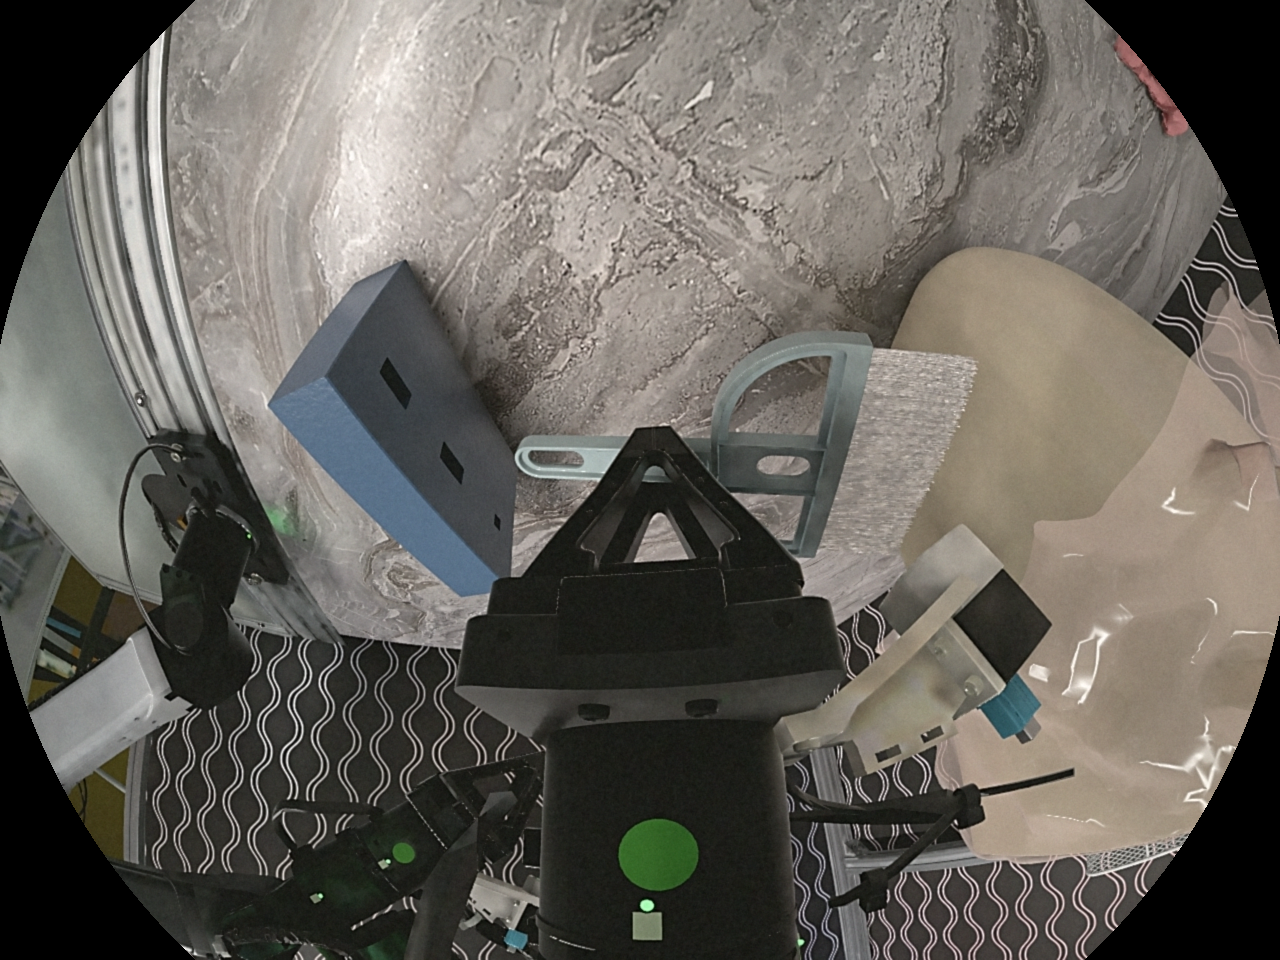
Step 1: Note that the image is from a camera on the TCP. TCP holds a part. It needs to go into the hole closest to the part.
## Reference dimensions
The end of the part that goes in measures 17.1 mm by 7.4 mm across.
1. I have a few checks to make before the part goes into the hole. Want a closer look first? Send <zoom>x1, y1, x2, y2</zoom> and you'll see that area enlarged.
<zoom>410, 330, 660, 580</zoom>
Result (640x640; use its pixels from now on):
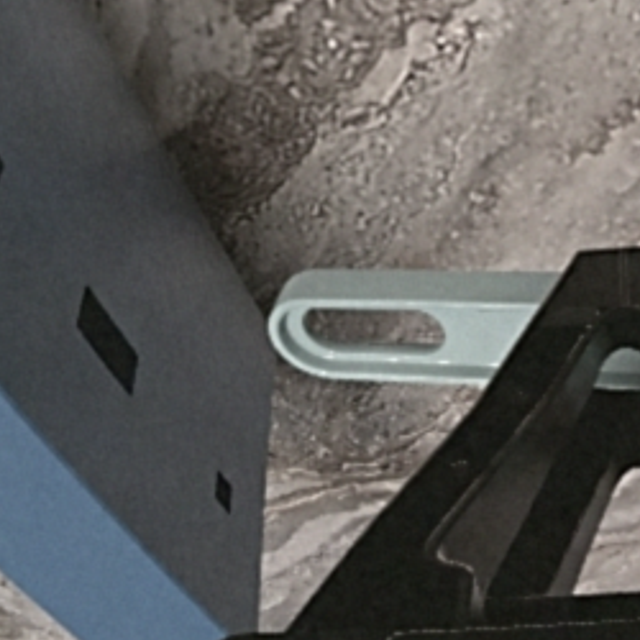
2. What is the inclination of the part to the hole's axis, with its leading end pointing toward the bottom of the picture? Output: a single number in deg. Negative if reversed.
-13.3
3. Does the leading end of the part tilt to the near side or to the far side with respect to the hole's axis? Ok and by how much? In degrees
far side, 9.9 degrees
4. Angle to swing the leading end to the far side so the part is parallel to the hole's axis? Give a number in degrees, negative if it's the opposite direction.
-9.9
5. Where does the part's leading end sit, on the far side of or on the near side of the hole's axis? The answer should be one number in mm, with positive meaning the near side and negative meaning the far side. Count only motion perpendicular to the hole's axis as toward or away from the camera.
4.0
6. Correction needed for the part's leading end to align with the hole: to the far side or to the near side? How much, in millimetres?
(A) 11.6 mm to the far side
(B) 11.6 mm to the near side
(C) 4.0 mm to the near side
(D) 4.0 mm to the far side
D
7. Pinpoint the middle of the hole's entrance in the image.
(108, 342)
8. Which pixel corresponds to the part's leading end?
(278, 323)
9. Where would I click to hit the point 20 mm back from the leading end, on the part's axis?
(395, 327)
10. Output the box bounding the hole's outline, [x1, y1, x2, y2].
[75, 282, 139, 399]
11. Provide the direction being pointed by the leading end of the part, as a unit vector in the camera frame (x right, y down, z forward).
[-0.98, -0.04, 0.21]
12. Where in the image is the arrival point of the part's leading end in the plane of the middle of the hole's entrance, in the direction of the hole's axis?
(103, 367)
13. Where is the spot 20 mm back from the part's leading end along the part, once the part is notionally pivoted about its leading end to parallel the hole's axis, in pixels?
(398, 294)
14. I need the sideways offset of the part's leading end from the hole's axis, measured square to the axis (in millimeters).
5.5 mm
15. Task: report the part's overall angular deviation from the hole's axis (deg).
16.5 degrees
